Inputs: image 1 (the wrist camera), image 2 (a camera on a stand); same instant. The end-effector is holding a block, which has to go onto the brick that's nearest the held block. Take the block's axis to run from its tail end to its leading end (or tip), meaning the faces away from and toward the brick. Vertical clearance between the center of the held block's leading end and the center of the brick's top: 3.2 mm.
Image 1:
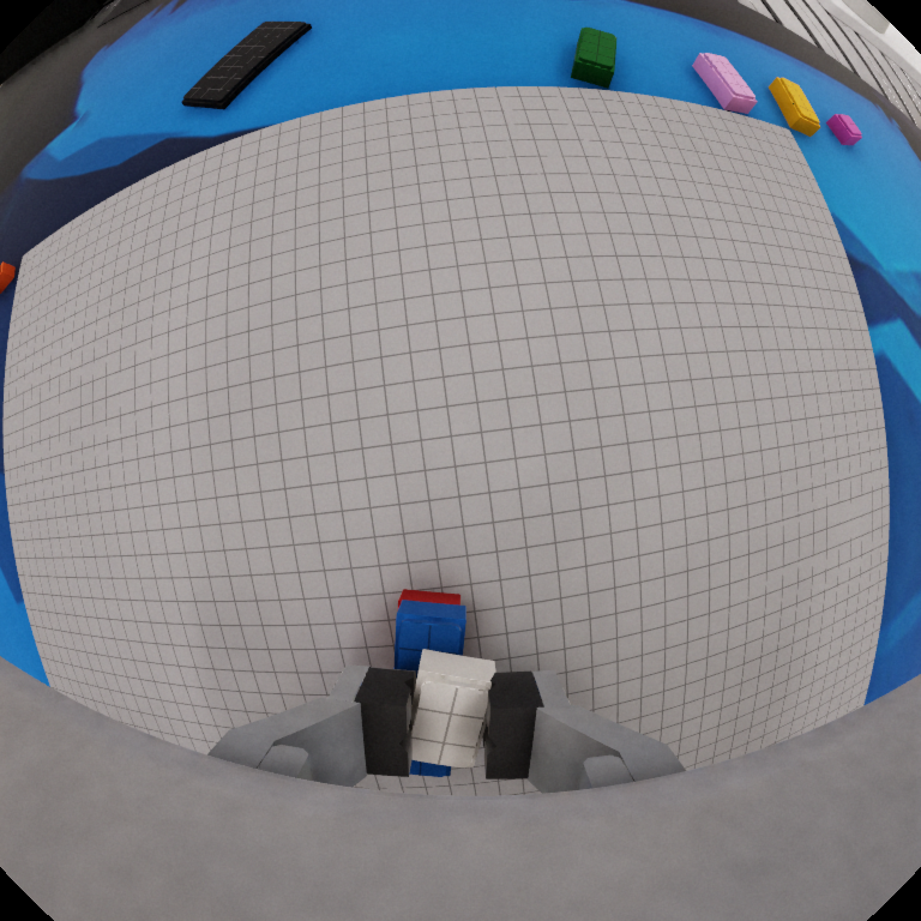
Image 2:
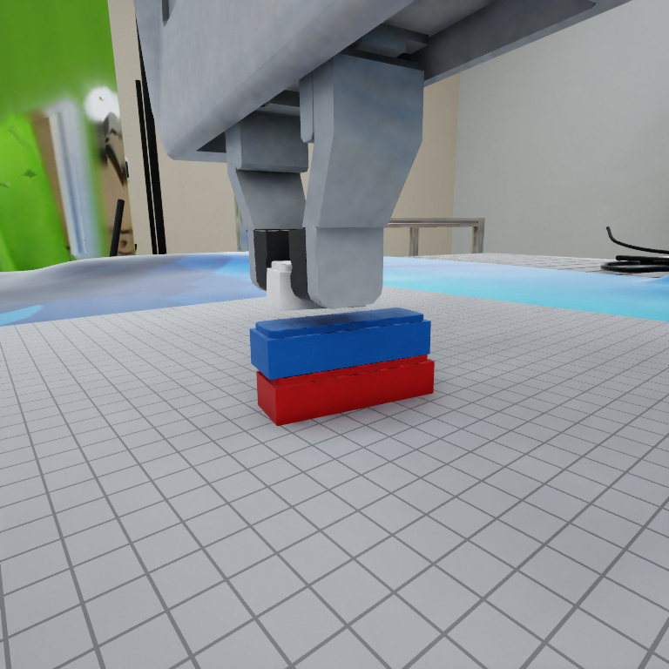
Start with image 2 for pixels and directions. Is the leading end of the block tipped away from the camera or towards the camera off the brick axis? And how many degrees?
towards, 1°
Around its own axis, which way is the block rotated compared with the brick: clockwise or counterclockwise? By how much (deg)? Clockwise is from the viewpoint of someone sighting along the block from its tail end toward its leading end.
clockwise, 6°
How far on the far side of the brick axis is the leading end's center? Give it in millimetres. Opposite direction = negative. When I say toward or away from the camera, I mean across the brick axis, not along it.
2.5
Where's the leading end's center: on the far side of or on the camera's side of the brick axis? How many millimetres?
far side, 2.5 mm
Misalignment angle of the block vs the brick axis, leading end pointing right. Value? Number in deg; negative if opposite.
-1
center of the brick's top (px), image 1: [424, 709]
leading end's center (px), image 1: [448, 699]
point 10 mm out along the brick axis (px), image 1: [420, 733]
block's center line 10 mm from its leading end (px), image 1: [447, 724]
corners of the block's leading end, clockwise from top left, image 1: [422, 648], [495, 660], [472, 742], [406, 731]
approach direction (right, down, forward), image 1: [0.01, 0.00, 1.00]
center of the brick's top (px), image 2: [342, 317]
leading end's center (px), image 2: [315, 304]
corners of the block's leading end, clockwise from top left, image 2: [266, 302], [345, 298], [366, 306], [279, 310]
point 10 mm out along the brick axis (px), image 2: [342, 280]
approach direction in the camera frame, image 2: [0.01, 0.97, 0.23]
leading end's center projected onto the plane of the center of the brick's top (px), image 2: [315, 315]
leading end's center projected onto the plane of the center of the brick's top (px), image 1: [449, 692]
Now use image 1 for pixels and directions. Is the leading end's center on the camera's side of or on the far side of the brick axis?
camera's side
